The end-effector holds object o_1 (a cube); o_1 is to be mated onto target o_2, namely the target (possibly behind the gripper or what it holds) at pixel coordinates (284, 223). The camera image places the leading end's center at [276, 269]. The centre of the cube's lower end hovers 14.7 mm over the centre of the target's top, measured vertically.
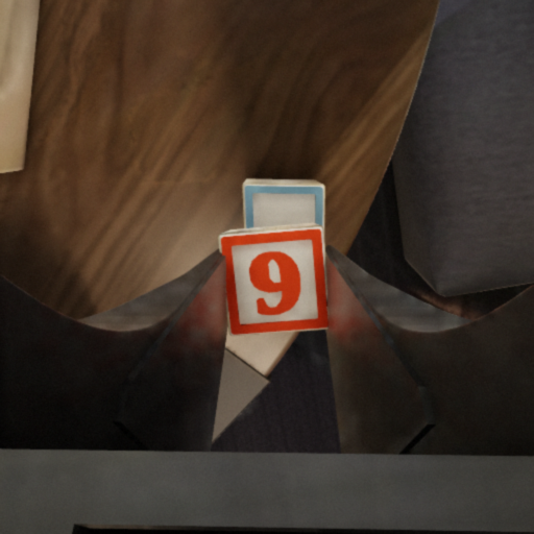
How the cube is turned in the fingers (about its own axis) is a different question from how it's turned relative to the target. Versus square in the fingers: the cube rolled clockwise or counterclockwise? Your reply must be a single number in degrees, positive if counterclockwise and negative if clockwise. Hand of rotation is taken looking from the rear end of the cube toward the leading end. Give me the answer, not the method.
5

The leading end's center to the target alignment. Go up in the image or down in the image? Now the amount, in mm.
up, 13.1 mm

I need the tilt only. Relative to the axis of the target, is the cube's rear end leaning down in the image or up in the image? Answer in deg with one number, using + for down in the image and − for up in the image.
-7

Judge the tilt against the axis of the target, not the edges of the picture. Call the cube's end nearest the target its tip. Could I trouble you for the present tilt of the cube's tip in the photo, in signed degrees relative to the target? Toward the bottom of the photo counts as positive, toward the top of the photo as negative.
+7°

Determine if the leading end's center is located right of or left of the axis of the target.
left

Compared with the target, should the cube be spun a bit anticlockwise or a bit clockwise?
clockwise

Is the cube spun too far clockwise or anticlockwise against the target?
anticlockwise

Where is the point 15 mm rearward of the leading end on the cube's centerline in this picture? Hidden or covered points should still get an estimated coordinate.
[275, 277]

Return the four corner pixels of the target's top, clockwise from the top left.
[244, 185], [325, 185], [322, 260], [245, 260]

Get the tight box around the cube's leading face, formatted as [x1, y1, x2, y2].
[228, 221, 322, 315]

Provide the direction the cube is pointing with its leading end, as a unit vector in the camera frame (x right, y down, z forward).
[0.03, -0.16, 0.99]

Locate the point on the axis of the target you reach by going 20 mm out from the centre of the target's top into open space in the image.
[285, 235]

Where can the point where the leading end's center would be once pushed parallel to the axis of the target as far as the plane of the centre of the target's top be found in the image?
[276, 258]

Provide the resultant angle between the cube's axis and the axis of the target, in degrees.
7°
